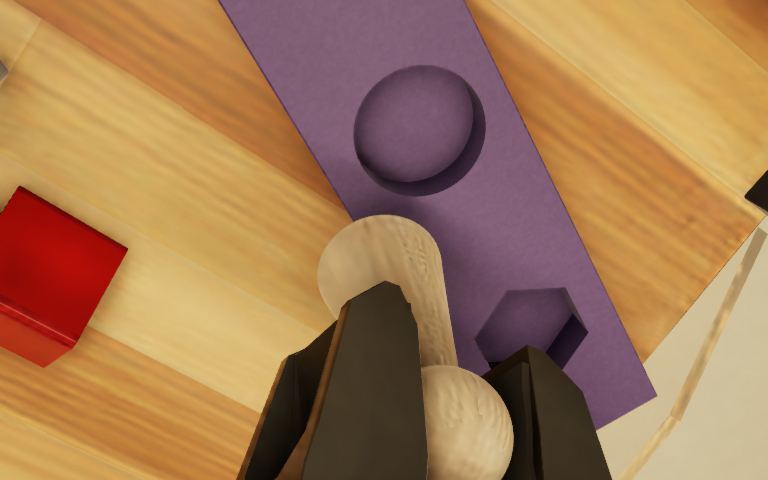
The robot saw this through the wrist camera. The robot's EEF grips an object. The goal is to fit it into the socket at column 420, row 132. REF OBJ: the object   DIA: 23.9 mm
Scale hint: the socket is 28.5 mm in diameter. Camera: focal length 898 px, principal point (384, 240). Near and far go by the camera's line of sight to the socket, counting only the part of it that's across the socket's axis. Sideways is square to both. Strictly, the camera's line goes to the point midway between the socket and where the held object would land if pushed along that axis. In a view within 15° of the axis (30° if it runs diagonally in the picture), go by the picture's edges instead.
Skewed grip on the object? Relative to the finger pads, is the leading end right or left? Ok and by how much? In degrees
Right, 2°
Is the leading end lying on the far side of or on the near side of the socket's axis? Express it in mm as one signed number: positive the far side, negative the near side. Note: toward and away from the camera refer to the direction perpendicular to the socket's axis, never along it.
11
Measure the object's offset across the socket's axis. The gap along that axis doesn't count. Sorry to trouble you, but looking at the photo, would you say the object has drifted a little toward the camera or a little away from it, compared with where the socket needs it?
away
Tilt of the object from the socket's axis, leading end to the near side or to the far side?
Near side
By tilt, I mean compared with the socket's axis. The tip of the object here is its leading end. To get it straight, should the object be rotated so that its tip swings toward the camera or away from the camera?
Away from the camera
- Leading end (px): (379, 270)
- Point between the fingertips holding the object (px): (431, 352)
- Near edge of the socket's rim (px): (388, 74)
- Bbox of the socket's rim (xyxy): [353, 64, 485, 196]
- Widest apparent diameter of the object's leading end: 125 px
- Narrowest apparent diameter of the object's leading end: 108 px
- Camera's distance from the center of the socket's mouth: 19.1 cm
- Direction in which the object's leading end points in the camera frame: [-0.18, -0.44, 0.88]
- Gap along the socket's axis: 26 mm
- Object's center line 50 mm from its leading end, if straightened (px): (439, 413)
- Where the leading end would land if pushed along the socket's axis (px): (359, 222)
